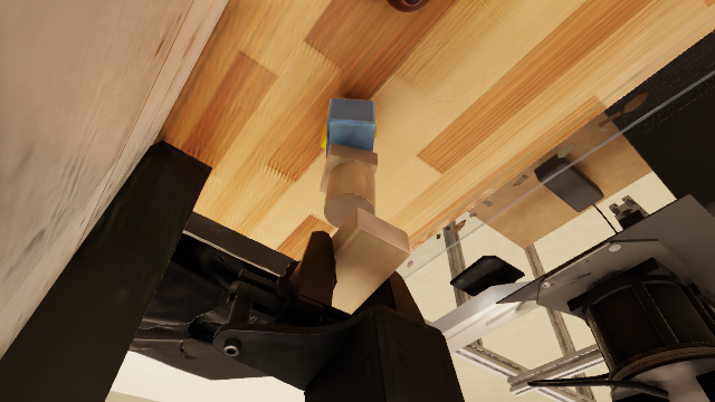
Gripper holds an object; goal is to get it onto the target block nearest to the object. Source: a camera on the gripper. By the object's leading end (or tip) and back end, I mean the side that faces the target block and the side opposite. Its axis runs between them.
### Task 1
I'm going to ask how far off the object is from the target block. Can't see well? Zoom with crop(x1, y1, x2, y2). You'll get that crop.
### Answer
crop(260, 170, 430, 340)
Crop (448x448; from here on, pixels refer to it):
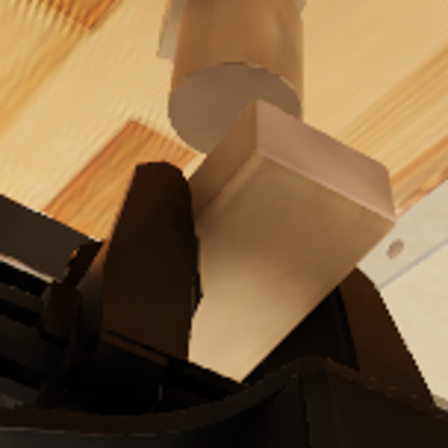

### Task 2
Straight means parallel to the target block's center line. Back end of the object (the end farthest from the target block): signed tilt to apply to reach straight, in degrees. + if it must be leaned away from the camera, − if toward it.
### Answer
7°

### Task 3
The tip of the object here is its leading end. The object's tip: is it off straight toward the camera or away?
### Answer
Away, by 7°.

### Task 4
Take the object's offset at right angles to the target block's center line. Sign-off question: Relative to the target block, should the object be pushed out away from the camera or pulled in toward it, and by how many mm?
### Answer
Out away from the camera, 4 mm

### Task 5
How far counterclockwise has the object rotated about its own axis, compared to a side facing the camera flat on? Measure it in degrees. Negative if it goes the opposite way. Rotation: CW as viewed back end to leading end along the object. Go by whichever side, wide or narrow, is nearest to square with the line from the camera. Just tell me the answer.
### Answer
-31
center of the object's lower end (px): [229, 237]
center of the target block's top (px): [235, 115]
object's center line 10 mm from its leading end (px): [228, 277]
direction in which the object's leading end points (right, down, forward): [0.00, -0.58, 0.81]
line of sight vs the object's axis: 44°
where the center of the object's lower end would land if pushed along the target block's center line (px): [236, 102]
